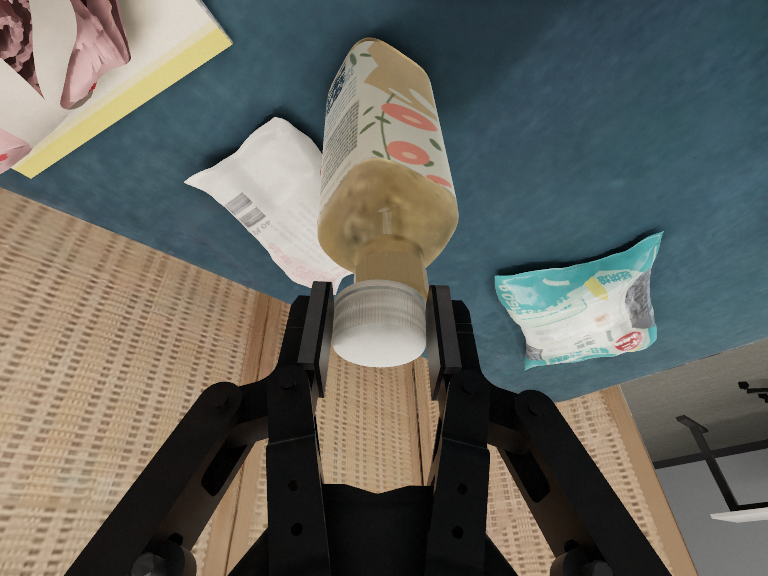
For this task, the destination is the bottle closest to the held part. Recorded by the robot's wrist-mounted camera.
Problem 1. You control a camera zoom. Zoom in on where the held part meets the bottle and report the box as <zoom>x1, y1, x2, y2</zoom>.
<zoom>300, 240, 460, 400</zoom>
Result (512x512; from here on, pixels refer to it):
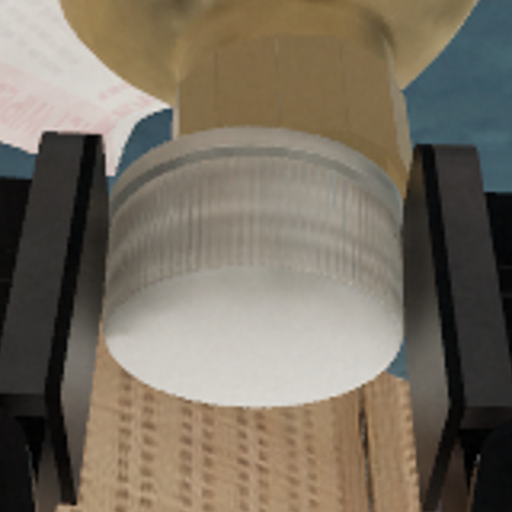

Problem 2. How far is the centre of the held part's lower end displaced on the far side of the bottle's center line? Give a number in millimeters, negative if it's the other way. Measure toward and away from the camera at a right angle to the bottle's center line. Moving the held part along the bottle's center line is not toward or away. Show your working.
Leading end at (255, 215), bottle at (293, 201)
Gap along the axis ≈ 3.7 mm
Pushed straight on, it lands at (254, 192)
Its miss has a component of 11.1 px toward the camera
Scale that way ≈ 4.33 px/mm
Offset = 11.1 / 4.33 = 2.6 mm
Answer: -2.6

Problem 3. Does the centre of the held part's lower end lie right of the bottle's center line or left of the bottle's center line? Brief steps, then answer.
Leading end at (255, 215), bottle at (293, 201)
Gap along the axis ≈ 3.7 mm
Pushed straight on, it lands at (254, 192)
Its miss has a component of 38.9 px left
Scale that way ≈ 7.63 px/mm
Offset = 38.9 / 7.63 = 5.1 mm
Answer: Left

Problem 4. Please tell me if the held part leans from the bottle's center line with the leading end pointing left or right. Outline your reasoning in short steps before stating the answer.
Leading end at (255, 215)
10 mm back along its center line: (254, 282)
If it were straight, that would be at (258, 283)
The difference has a component of 4.2 px left
At about 8.07 px/mm, that's 4.2 / 8.07 = 0.5 mm
Its back end leans asin(0.5 / 10) = 3° that way, so its leading end points right
Answer: Right

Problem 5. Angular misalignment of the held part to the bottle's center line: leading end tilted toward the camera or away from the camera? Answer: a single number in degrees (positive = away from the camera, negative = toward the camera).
0

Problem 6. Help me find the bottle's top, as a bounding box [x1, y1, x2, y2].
[172, 126, 414, 265]

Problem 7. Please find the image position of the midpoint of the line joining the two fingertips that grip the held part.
(255, 224)

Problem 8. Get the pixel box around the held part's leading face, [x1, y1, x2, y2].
[107, 125, 402, 291]

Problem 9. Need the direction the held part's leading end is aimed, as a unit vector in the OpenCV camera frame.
[0.01, -0.80, 0.60]

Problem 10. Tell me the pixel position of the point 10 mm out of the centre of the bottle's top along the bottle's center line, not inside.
(298, 266)

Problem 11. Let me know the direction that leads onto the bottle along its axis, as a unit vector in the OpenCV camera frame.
[-0.04, -0.80, 0.59]

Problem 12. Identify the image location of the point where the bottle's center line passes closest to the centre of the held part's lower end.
(295, 224)
